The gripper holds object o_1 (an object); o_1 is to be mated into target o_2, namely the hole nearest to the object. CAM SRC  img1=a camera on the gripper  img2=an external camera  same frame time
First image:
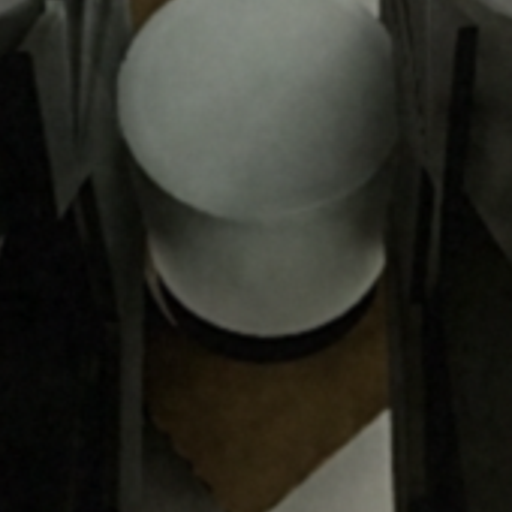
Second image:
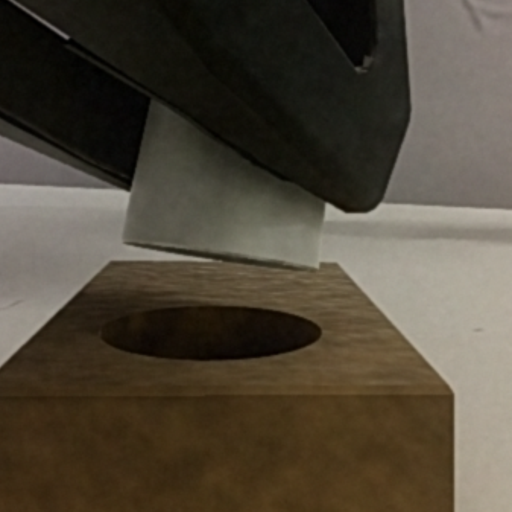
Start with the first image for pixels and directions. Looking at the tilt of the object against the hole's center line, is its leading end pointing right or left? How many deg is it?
right, 1°
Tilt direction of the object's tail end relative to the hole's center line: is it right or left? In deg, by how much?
left, 1°
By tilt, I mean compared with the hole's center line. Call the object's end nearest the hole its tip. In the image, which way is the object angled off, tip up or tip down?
Tip down
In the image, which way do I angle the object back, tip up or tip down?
Tip up
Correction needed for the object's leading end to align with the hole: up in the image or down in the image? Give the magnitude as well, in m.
down, 0.0003 m
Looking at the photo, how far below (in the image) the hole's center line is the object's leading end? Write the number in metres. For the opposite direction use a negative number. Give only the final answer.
-0.0003
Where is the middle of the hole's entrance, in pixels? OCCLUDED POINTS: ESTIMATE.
(265, 235)
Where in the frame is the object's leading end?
(269, 218)
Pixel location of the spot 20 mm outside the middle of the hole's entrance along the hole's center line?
(260, 187)
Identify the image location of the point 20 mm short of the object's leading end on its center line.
(262, 95)
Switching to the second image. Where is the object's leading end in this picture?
(219, 257)
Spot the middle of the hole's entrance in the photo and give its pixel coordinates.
(212, 329)
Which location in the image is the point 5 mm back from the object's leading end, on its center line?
(227, 207)
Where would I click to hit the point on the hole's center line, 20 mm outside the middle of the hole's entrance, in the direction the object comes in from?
(218, 124)
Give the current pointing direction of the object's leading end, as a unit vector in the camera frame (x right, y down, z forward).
[-0.14, 0.95, -0.28]
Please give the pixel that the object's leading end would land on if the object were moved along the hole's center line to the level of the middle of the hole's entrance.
(217, 329)
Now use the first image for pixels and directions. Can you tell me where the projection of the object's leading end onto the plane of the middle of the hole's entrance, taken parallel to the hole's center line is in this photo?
(270, 232)
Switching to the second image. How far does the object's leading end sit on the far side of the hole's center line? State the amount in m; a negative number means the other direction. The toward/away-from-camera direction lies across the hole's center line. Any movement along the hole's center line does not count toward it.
-0.0001
